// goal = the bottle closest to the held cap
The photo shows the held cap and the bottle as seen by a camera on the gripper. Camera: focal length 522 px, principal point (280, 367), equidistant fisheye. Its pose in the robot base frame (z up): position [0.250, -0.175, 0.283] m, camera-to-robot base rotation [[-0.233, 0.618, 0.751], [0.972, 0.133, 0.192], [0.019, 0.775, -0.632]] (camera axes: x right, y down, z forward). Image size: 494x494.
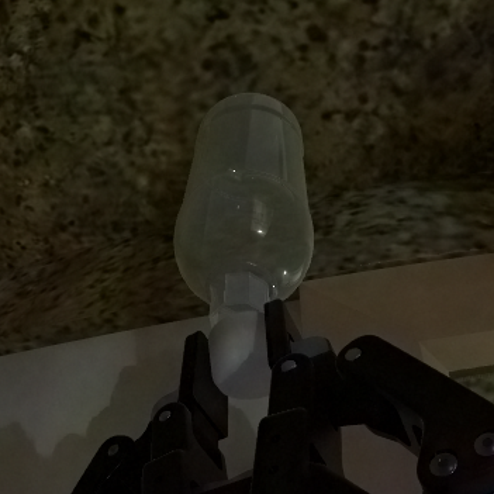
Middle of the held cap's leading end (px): (246, 337)
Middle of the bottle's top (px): (239, 322)
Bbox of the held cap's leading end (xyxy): [208, 310, 283, 362]
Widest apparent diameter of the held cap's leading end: 76 px
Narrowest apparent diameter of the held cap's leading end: 51 px
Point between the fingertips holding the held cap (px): (244, 335)
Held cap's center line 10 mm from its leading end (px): (249, 358)
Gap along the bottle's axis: 2.6 mm
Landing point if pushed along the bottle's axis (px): (246, 332)
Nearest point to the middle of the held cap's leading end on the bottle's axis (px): (239, 327)

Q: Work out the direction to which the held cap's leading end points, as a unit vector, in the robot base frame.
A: [0.02, -0.13, -0.99]

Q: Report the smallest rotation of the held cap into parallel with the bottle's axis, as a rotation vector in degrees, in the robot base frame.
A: [8, 1, 0]

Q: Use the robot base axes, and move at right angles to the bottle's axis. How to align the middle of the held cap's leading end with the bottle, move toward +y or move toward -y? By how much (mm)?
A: 3.3 mm -y

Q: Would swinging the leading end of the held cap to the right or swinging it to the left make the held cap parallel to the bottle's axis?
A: Right

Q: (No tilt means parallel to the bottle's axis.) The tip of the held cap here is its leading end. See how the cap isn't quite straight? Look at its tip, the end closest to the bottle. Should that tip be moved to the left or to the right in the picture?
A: Right

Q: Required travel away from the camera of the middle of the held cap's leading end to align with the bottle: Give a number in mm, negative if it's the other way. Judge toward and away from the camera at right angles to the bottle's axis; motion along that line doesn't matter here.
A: -5.2

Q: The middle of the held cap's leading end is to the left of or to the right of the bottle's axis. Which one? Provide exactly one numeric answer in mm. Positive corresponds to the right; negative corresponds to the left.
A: 2.6
